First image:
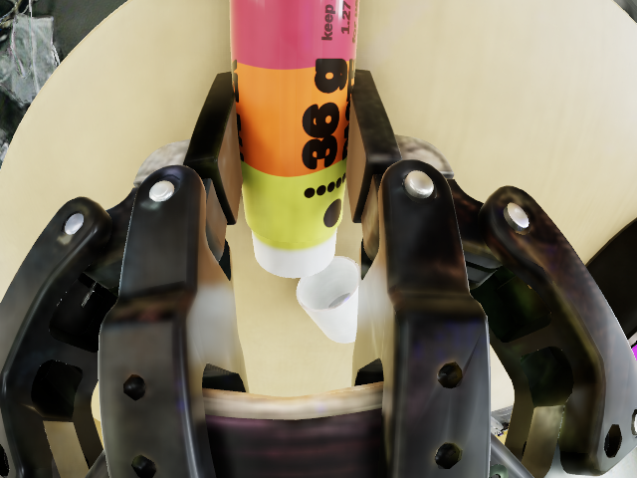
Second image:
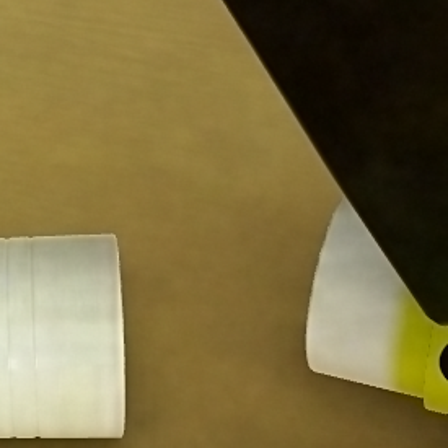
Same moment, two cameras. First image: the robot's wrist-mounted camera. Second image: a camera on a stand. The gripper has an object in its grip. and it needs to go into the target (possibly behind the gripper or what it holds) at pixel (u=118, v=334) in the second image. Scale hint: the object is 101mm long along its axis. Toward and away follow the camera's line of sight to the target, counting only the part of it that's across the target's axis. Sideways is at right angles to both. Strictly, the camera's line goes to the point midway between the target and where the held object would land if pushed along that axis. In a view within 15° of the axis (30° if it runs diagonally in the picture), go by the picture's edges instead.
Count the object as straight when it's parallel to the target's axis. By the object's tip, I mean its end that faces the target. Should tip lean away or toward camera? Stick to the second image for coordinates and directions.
toward

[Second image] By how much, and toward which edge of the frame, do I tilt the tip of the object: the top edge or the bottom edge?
14° toward the bottom edge

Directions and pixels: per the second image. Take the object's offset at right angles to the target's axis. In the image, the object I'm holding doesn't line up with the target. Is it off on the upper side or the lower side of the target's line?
upper

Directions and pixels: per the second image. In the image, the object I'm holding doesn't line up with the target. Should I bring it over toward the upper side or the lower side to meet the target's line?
lower

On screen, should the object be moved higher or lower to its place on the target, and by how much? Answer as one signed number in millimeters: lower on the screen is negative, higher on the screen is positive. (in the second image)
-7.4 mm

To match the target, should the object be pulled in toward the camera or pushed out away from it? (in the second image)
Pushed out

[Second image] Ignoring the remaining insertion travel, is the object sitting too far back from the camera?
No.

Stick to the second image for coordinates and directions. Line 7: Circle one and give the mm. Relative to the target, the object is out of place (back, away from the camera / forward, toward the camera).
Forward, toward the camera, 4.9 mm
